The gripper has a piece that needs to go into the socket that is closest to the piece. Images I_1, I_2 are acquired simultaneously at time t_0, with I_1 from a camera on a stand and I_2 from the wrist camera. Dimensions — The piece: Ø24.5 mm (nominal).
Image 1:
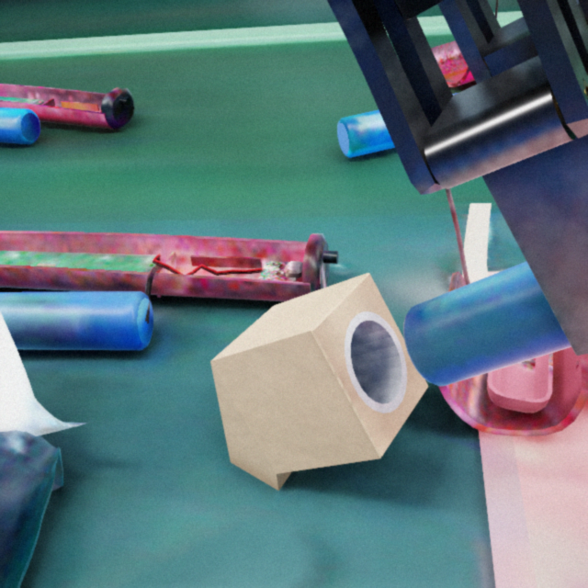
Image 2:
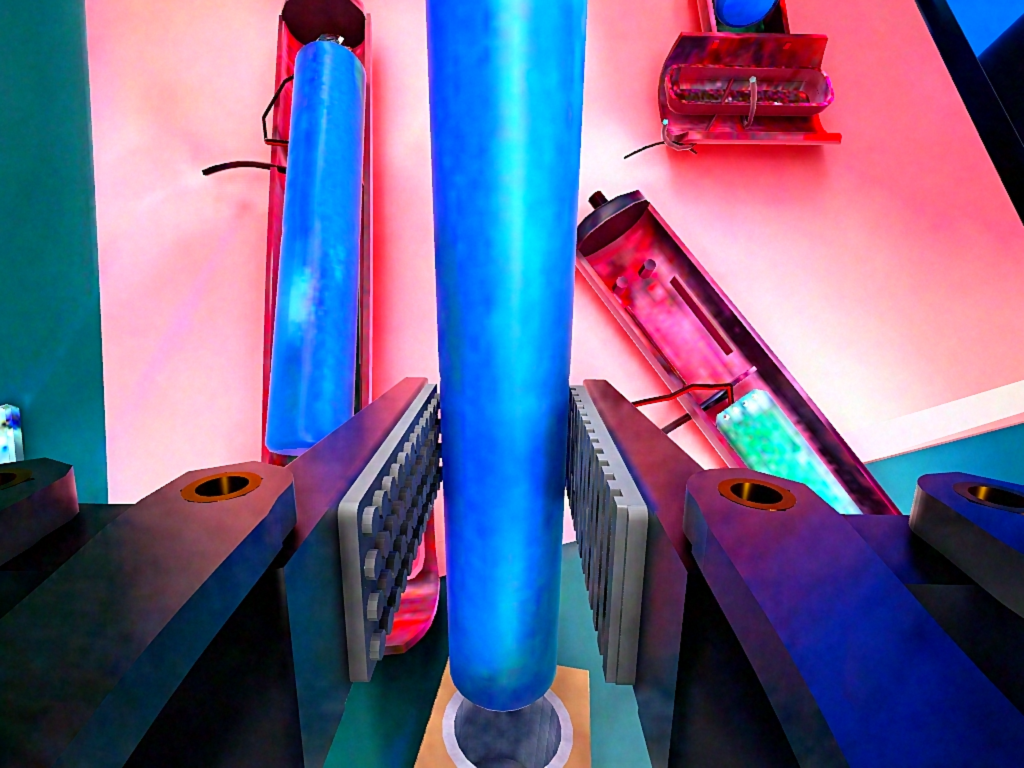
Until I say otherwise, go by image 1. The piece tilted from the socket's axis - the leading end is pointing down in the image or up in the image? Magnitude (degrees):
Down, 5°
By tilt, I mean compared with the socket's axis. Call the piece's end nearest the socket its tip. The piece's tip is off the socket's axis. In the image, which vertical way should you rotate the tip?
Up
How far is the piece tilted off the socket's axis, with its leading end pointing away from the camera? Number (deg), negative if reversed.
-3
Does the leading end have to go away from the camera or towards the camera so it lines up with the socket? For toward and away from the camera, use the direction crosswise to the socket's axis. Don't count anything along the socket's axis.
Towards
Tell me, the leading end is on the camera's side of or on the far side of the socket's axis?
Far side
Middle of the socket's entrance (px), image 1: [377, 361]
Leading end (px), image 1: [424, 347]
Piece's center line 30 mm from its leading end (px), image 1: [518, 314]
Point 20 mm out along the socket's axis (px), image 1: [433, 347]
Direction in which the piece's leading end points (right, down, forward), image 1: [-0.74, 0.34, 0.58]
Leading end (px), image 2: [503, 668]
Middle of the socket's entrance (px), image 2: [507, 724]
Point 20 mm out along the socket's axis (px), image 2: [515, 656]
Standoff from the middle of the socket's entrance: 0.0156 m
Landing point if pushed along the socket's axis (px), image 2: [497, 721]
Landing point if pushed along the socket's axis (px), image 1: [380, 358]
